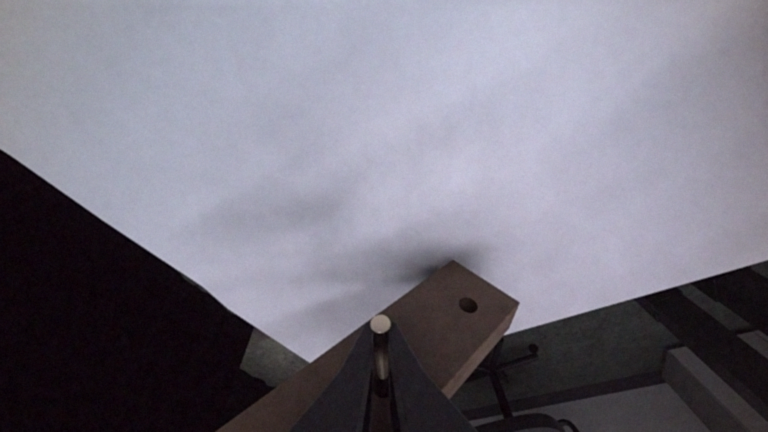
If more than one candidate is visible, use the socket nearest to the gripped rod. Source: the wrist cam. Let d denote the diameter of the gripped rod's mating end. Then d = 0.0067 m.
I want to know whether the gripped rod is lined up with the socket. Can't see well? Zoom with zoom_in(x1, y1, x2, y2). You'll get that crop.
zoom_in(330, 330, 430, 430)
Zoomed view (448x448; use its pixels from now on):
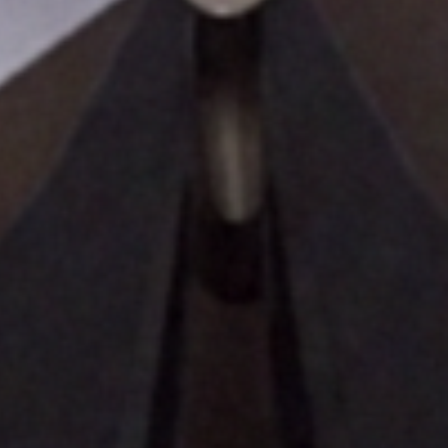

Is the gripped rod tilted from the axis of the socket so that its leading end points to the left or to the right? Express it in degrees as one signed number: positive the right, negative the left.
-1

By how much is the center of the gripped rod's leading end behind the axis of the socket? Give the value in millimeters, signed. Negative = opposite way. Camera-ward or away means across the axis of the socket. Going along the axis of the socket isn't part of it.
3.3

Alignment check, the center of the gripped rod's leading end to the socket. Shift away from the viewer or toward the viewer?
Toward

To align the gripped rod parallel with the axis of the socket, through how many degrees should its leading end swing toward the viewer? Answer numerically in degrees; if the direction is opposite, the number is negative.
0

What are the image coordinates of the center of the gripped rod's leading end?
[237, 195]

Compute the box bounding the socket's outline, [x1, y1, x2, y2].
[186, 183, 292, 304]

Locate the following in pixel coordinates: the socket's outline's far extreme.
[233, 183]

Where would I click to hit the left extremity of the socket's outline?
[185, 249]

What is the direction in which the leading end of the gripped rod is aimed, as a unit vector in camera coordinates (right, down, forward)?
[0.02, 0.84, 0.54]

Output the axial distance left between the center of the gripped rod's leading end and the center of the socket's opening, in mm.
2.3 mm

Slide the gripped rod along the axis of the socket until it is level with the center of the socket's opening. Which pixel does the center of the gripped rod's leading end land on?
[238, 205]

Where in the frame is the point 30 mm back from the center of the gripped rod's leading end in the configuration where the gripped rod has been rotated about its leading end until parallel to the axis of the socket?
[222, 39]

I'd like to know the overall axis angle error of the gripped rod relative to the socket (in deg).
1°
